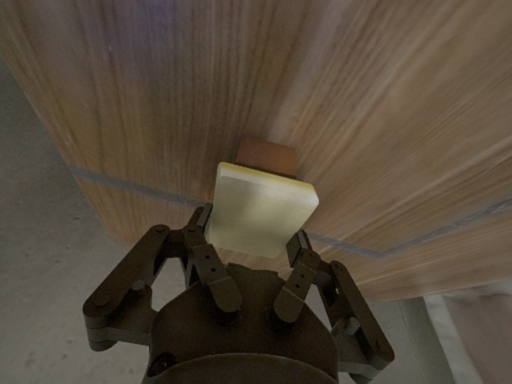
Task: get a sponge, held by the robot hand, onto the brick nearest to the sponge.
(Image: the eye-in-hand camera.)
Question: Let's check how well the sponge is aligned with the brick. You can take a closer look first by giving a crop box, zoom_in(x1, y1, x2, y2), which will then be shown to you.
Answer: zoom_in(150, 80, 320, 250)
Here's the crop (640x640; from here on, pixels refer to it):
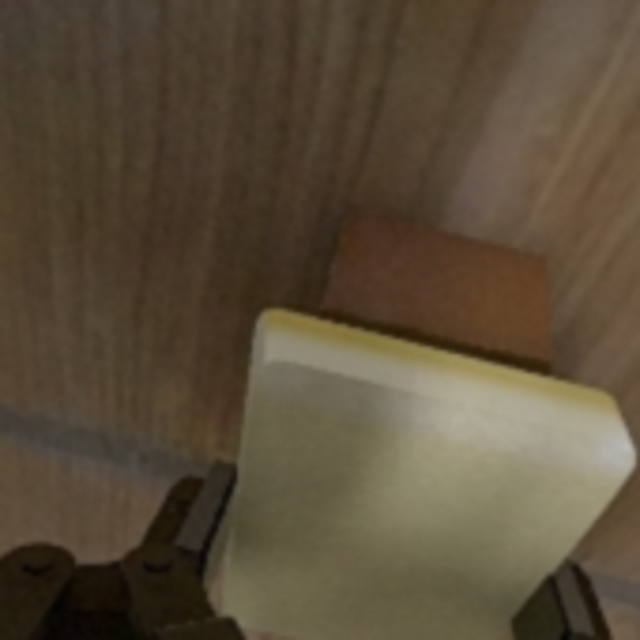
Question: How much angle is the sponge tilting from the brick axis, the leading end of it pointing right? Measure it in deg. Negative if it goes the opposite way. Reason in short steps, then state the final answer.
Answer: Leading end at (385, 497)
10 mm back along its center line: (380, 531)
If it were straight, that would be at (380, 532)
The difference has a component of 0.3 px right
At about 4.25 px/mm, that's 0.3 / 4.25 = 0.1 mm
Its rear end leans asin(0.1 / 10) = 1° that way, so its leading end points left
Answer: -1
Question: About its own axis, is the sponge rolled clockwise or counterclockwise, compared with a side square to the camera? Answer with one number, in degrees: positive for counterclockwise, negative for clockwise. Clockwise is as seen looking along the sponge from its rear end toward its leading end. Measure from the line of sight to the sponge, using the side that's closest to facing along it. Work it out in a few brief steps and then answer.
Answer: Across its leading end, its midline runs from (241, 464) to (522, 528)
Square to the camera, that would run from (241, 477) to (529, 516)
So it's rolled about 9° clockwise
Answer: -9
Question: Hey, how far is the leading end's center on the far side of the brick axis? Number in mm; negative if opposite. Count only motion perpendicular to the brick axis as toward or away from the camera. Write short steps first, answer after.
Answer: Leading end at (385, 497), brick at (390, 468)
Gap along the axis ≈ 15.1 mm
Pushed straight on, it lands at (392, 448)
Its miss has a component of 19.9 px closer to the camera
Scale that way ≈ 2.3 px/mm
Offset = 19.9 / 2.3 = 8.7 mm
Answer: -8.7
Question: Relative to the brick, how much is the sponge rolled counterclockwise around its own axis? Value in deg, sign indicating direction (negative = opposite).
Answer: -1
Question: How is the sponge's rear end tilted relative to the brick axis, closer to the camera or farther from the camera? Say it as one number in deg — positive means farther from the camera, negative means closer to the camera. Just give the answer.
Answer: -3
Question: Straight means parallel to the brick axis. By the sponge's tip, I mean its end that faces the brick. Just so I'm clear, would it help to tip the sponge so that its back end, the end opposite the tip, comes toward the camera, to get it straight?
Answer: No
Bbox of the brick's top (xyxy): [276, 304, 556, 574]
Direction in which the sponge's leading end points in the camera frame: [0.10, -0.73, 0.68]
